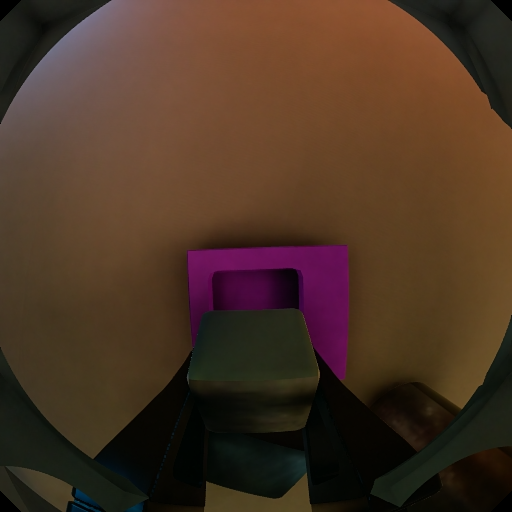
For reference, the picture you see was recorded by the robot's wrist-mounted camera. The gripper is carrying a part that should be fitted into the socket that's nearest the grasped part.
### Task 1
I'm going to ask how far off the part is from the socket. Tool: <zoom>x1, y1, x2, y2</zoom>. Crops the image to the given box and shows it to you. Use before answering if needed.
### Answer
<zoom>130, 180, 370, 420</zoom>
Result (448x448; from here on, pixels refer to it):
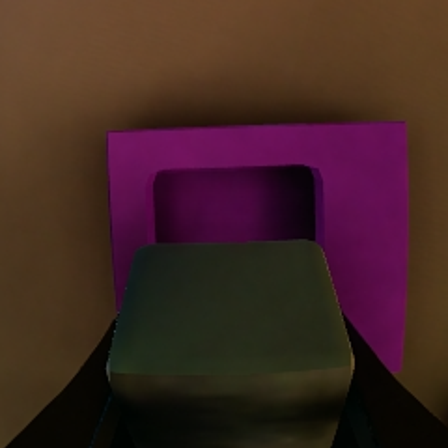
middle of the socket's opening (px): [236, 255]
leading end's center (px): [230, 303]
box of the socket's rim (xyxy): [144, 163, 324, 337]
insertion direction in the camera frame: [-0.02, 0.02, 1.00]
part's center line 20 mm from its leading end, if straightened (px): [230, 337]
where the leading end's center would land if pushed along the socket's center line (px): [229, 290]

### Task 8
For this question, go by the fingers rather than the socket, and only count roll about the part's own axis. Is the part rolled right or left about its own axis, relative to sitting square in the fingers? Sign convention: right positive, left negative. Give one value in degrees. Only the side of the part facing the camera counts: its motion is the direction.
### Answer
-1

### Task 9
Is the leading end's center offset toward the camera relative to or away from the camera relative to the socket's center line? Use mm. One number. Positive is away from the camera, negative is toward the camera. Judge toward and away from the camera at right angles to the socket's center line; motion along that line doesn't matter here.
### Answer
9

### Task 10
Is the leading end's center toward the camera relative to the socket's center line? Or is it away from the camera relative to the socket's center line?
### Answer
away

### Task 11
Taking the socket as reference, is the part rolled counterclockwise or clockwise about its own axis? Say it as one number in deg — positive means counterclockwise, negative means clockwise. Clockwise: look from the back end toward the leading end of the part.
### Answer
0

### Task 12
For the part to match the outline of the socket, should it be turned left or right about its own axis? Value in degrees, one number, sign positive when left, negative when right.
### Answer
0

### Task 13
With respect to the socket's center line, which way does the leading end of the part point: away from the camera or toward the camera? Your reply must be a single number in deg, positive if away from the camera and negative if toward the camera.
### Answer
-26

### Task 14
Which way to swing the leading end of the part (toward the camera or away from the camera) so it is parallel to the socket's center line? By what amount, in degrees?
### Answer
26° away
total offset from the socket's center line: 9 mm
